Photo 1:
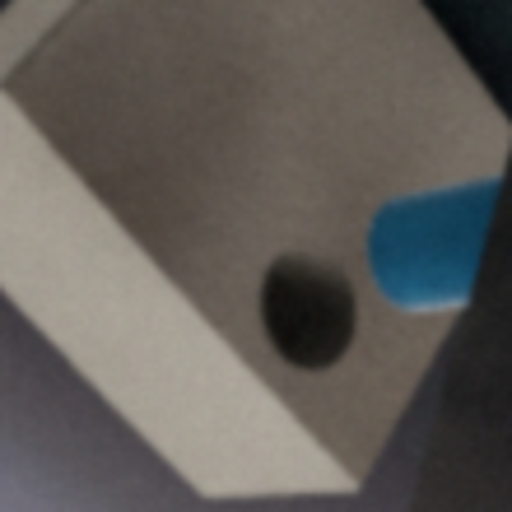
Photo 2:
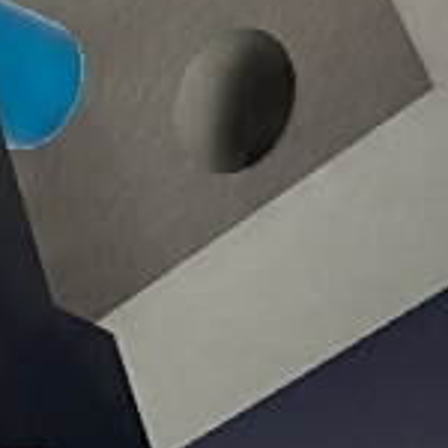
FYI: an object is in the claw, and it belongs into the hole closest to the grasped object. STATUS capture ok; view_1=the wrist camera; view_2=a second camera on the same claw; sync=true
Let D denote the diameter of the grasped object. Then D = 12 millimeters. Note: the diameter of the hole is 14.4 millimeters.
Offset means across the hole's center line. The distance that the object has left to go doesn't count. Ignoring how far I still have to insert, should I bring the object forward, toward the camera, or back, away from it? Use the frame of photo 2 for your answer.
I should bring it forward.
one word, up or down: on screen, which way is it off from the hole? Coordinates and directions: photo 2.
down
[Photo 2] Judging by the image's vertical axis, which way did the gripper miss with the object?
Down
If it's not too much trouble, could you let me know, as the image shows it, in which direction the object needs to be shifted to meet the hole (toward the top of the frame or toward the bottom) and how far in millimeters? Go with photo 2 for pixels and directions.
Toward the top of the frame, 5.1 mm
